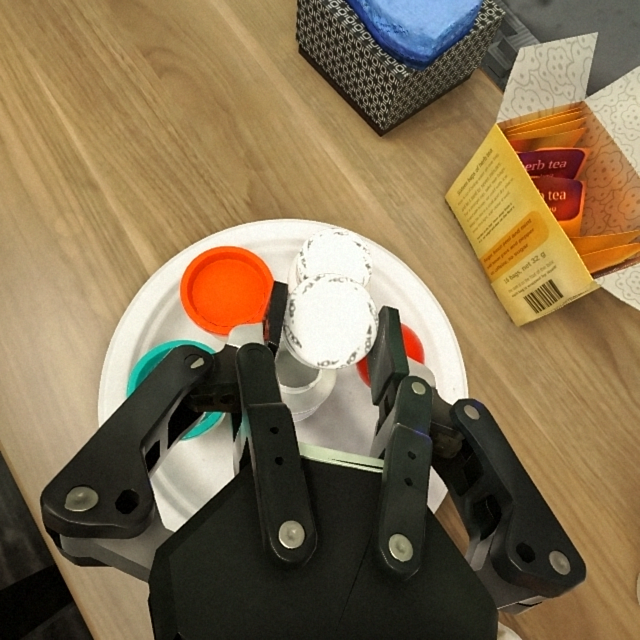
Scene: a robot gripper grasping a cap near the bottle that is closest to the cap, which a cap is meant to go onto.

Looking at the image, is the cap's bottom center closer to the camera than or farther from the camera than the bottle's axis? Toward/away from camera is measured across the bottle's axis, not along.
farther

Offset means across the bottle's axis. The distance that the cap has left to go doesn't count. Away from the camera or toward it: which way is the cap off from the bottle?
away

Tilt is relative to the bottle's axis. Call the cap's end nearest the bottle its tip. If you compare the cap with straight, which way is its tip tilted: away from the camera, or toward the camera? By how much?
Away from the camera, 8 degrees

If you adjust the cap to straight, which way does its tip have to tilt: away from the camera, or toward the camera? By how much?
Toward the camera, 8 degrees

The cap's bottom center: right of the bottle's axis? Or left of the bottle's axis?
right

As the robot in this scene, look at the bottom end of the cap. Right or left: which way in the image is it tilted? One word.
left

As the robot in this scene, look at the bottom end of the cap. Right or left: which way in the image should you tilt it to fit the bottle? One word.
right

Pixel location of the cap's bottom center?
(323, 325)

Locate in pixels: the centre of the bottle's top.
(295, 358)

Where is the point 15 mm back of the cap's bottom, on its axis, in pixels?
(331, 321)

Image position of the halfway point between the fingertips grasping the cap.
(329, 311)

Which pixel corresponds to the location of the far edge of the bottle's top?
(306, 328)

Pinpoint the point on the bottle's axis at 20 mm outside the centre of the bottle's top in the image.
(298, 347)

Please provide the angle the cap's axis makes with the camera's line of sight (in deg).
13 deg

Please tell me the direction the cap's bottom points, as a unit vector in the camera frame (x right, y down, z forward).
[-0.19, 0.13, 0.97]

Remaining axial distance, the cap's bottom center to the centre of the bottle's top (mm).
Can't tell exactly from nearly end-on: probably 14 to 36 mm. A look from the side would help.

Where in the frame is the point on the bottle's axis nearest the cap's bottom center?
(298, 348)

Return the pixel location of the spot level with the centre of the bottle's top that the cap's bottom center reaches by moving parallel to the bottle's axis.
(318, 337)

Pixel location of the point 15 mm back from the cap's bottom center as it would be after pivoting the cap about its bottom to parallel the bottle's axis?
(328, 314)
